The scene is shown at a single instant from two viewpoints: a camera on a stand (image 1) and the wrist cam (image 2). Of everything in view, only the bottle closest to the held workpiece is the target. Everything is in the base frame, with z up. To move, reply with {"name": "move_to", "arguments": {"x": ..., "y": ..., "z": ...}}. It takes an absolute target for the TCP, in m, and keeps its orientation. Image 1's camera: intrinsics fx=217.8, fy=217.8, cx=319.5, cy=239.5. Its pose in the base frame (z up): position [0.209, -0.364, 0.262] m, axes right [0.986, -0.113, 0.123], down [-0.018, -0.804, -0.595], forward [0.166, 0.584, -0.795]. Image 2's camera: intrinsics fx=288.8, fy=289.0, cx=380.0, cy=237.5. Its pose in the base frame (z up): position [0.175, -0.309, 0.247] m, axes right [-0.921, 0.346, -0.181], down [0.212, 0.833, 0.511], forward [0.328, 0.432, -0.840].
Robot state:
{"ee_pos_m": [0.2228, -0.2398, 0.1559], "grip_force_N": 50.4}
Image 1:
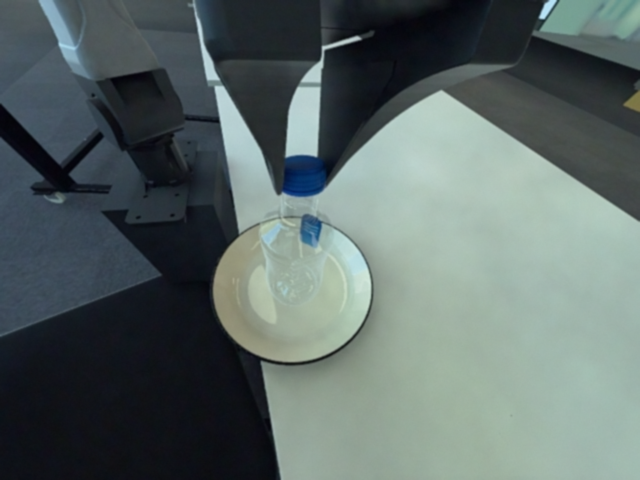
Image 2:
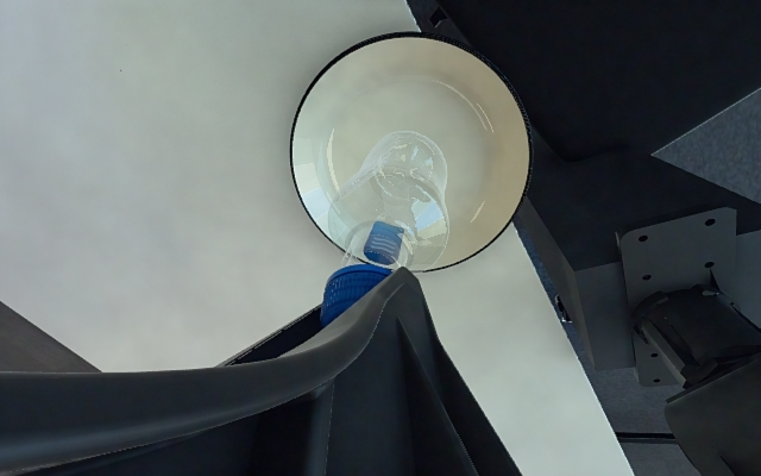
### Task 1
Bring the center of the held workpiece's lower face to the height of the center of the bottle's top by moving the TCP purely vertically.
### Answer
{"name": "move_to", "arguments": {"x": 0.2228, "y": -0.2398, "z": 0.1487}}
